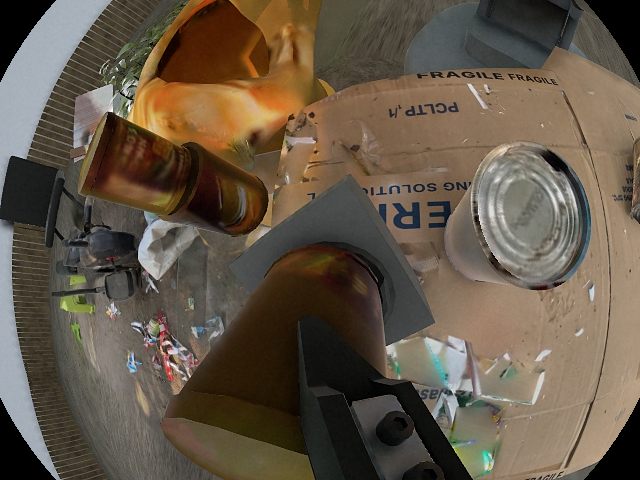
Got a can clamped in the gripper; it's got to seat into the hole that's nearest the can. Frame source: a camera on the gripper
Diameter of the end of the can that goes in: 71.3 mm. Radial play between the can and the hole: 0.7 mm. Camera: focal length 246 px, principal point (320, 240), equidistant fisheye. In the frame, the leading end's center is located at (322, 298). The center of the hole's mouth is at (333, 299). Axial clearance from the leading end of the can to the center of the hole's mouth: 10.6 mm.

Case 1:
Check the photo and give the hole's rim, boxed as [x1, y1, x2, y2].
[280, 247, 388, 339]
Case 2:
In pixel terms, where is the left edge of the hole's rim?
(279, 285)
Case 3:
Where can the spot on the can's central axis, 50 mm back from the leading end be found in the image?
(305, 357)
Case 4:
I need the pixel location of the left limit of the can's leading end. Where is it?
(266, 283)
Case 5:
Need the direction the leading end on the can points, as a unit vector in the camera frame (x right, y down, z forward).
[0.15, -0.32, 0.94]
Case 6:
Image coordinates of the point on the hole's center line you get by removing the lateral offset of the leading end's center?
(331, 308)
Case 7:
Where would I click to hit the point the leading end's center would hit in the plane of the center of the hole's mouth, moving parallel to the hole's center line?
(324, 289)
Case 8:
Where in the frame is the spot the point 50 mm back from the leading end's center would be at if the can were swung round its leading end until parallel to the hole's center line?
(304, 358)
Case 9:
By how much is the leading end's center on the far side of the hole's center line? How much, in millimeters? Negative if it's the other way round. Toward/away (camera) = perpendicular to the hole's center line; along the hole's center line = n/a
-6.0
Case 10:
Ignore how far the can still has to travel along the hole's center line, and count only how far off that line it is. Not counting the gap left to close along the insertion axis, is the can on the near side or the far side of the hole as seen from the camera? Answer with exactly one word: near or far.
near
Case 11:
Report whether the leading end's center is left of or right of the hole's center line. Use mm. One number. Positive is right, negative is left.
-7.1
